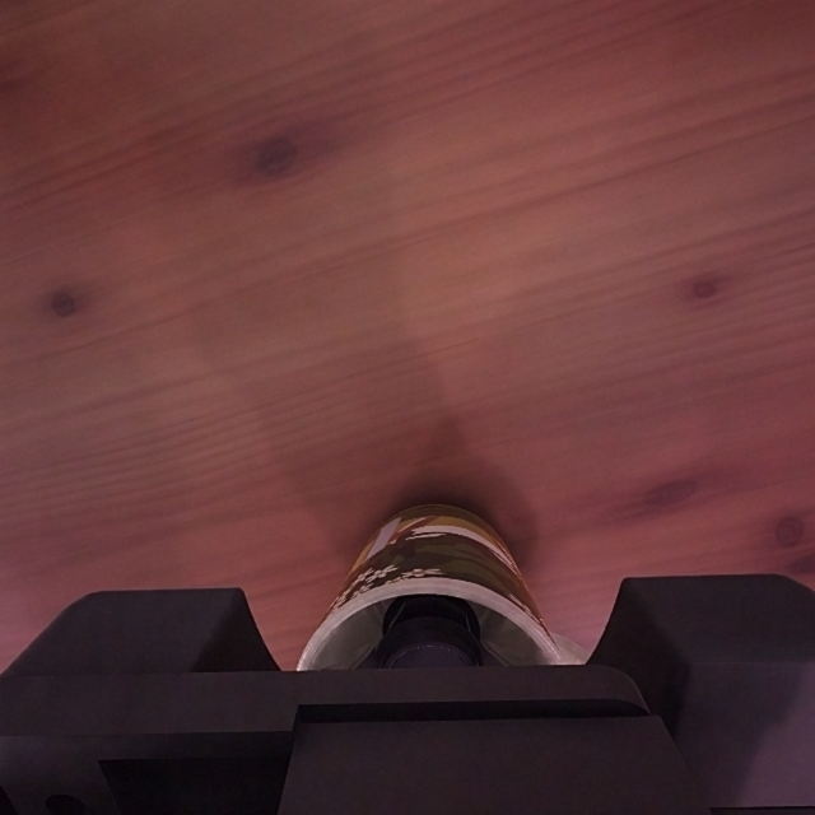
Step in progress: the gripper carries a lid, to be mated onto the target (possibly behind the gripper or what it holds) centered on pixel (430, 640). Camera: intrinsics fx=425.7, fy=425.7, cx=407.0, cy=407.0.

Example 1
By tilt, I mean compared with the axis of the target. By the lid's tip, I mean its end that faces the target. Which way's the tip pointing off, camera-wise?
Toward the camera.
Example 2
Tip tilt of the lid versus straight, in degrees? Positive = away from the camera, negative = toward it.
-9°
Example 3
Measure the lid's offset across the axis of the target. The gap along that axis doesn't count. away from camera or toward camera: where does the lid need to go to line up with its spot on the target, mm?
toward camera, 1.0 mm
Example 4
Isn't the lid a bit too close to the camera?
No
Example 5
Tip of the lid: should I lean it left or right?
Right.
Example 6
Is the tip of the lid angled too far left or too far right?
Too far left
